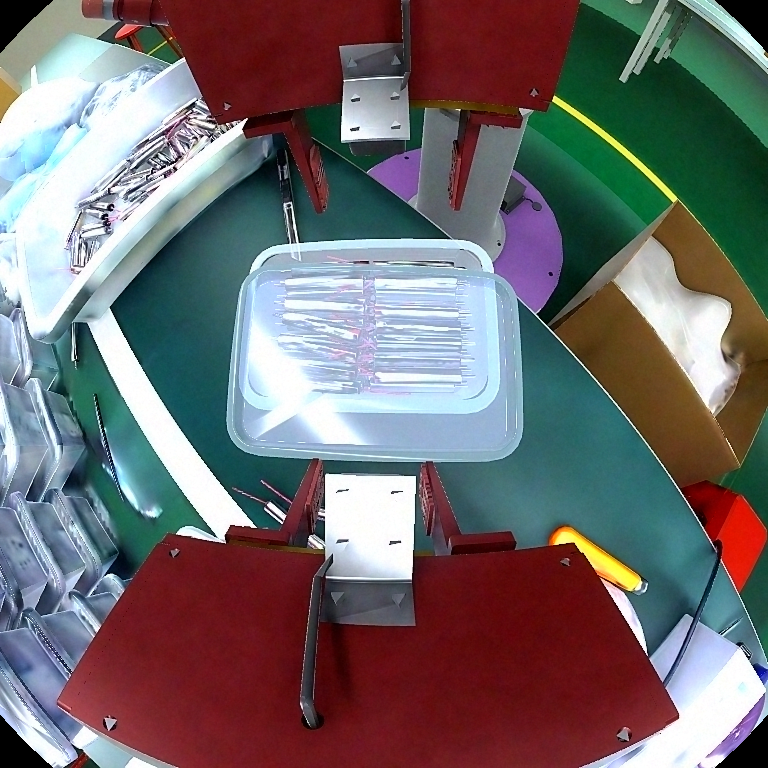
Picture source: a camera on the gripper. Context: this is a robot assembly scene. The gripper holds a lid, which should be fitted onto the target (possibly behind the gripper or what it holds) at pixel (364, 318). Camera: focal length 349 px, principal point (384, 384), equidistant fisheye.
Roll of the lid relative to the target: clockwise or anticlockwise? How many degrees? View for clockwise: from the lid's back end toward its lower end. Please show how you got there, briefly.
Across its lower end, its midline runs from (235, 357) to (517, 365)
Matched to the target, that would run from (234, 358) to (517, 364)
So it's rolled about 0°
Answer: 0°
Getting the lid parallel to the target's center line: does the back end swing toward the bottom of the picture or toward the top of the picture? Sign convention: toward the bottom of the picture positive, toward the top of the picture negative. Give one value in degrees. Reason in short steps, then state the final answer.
Lower end at (376, 360)
10 mm back along its center line: (377, 356)
If it were straight, that would be at (375, 356)
The difference has a component of 0.3 px toward the top of the picture
At about 1.7 px/mm, that's 0.3 / 1.7 = 0.2 mm
Its back end leans asin(0.2 / 10) = 1° that way, so its lower end points toward the bottom of the picture
Answer: 1
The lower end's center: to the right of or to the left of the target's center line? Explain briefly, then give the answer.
Lower end at (376, 360), target at (364, 318)
Gap along the axis ≈ 12.6 mm
Pushed straight on, it lands at (378, 363)
Its miss has a component of 14.3 px to the right
Scale that way ≈ 1.53 px/mm
Offset = 14.3 / 1.53 = 9.3 mm
Answer: Right
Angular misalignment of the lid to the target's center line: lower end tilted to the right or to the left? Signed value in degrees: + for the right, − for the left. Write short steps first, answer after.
Lower end at (376, 360)
10 mm back along its center line: (377, 356)
If it were straight, that would be at (375, 356)
The difference has a component of 1.7 px to the right
At about 1.73 px/mm, that's 1.7 / 1.73 = 1.0 mm
Its back end leans asin(1.0 / 10) = 6° that way, so its lower end points to the left
Answer: -6
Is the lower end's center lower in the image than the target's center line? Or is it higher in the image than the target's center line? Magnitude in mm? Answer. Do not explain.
Lower, 30.8 mm
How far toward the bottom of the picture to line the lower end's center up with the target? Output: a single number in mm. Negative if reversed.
-30.8
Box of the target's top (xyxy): [236, 240, 500, 411]
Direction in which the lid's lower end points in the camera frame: [-0.03, 0.14, 0.99]
